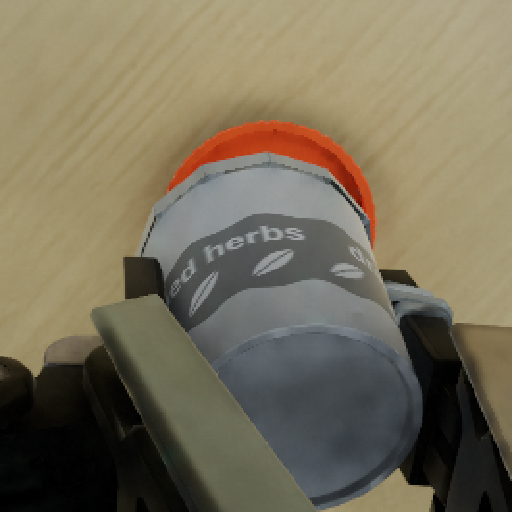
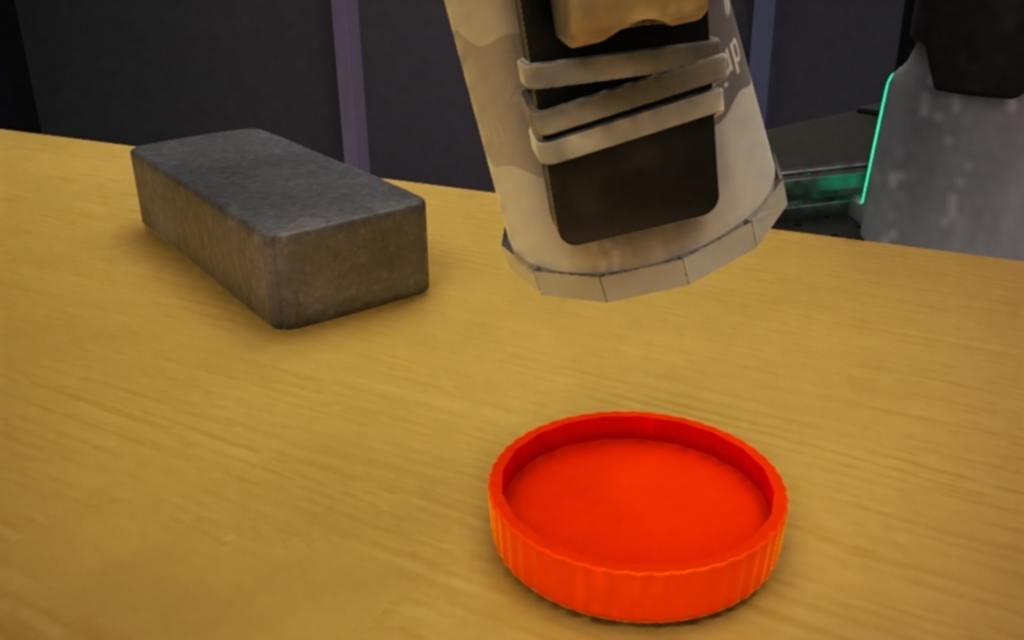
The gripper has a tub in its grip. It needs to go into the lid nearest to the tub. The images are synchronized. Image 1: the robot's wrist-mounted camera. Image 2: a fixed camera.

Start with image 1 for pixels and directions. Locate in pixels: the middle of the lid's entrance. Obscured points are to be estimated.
(266, 229)
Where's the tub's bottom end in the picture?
(251, 260)
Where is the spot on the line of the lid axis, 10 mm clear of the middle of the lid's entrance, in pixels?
(269, 236)
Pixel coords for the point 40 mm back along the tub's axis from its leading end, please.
(289, 388)
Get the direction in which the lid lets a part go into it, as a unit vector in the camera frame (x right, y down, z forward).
[0.10, -0.22, 0.97]
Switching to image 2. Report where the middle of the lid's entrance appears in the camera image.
(635, 481)
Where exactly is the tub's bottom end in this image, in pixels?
(642, 219)
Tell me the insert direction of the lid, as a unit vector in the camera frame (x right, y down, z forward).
[0.01, 0.92, 0.39]
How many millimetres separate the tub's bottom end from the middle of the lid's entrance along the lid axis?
45.7 mm
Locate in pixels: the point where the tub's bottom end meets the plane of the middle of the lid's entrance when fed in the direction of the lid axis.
(632, 463)
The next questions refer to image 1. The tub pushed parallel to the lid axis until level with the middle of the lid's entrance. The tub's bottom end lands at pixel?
(243, 223)
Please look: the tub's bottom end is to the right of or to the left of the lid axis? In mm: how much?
left, 5.6 mm
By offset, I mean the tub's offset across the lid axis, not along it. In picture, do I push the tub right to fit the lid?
Yes
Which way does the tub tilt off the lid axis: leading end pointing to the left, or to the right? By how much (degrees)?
left, 6.7 deg
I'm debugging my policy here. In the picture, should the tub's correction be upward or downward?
Downward
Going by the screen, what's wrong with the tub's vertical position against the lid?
It's high
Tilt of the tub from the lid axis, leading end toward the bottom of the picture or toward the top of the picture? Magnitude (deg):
up, 18.7 deg
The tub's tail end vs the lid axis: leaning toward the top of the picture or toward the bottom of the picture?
down
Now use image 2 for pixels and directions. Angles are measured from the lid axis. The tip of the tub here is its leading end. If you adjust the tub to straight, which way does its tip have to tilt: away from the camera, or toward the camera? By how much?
Toward the camera, 13.1 degrees
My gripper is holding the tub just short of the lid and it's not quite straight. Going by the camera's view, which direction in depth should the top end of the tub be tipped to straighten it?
Away from the camera
